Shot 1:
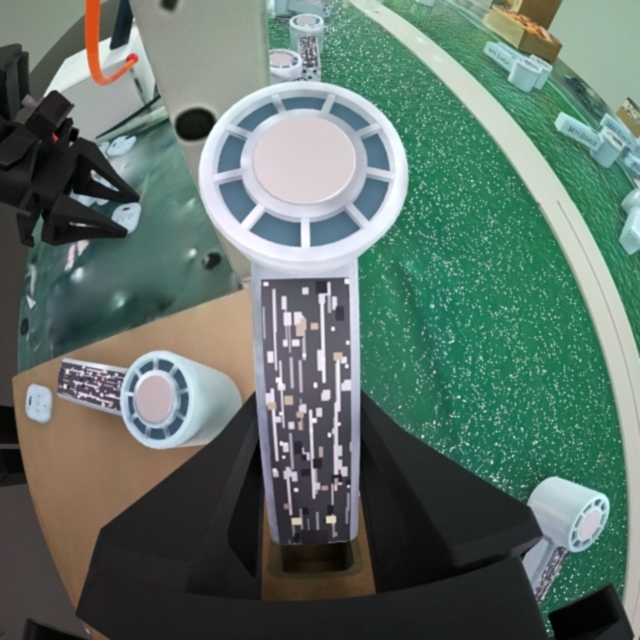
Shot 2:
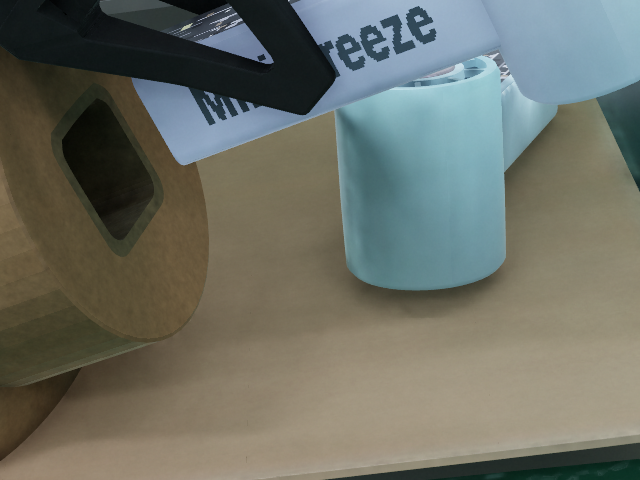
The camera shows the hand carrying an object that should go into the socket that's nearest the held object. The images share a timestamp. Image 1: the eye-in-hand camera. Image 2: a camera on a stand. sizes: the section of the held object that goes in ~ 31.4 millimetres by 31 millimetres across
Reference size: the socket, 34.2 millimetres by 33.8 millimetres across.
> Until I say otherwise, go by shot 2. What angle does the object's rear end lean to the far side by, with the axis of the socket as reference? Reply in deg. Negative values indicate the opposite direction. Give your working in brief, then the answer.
If it were straight, the object would be seen about 62° from end-on
It's seen about 63° from end-on
Its rear end leans 63 - 62 = 1° to the far side, so its leading end points to the near side
Final answer: 1
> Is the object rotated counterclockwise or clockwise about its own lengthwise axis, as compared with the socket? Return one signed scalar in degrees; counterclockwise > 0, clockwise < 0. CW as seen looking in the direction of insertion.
1
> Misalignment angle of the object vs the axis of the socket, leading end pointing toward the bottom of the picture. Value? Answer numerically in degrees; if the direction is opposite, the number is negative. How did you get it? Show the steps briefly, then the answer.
Leading end at (171, 97)
50 mm back along its center line: (331, 35)
If it were straight, that would be at (329, 34)
The difference has a component of 1.4 px toward the bottom of the picture
At about 3.88 px/mm, that's 1.4 / 3.88 = 0.4 mm
Its rear end leans asin(0.4 / 50) = 0° that way
Final answer: 0
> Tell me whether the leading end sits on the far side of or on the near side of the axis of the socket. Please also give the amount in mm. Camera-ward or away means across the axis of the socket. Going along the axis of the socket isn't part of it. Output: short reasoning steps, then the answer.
Shot 2: leading end at (171, 97), socket at (109, 168)
Shot 1: leading end at (313, 519), socket at (314, 547)
Let g be the gap along the axis, d the offset away from shot 2's camera, and s the offset downward in shot 2
s ≈ -11.7 mm
In shot 2 it looks 22.6 mm out along the axis: 0.86 g + 0.52 d + 0.01 s = 22.6
In shot 1 it looks -0.2 mm across the axis (right is positive): -0.96 d + 0.27 s = -0.2
Solving: g = 28.3 mm, d = -3.1 mm
Final answer: 3.1 mm to the near side
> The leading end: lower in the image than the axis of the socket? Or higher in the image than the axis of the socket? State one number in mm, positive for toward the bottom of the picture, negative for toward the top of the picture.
-11.7
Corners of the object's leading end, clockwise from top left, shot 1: (275, 498), (347, 495), (359, 541), (270, 545)
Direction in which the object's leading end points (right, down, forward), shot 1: [0.03, 1.00, 0.04]
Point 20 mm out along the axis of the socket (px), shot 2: (167, 145)
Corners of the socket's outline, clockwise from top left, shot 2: (100, 91), (158, 189), (118, 247), (55, 145)
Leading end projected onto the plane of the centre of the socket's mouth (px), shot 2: (88, 131)
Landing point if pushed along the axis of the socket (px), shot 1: (314, 565)
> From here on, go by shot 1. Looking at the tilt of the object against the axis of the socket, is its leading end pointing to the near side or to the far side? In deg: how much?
1° to the near side
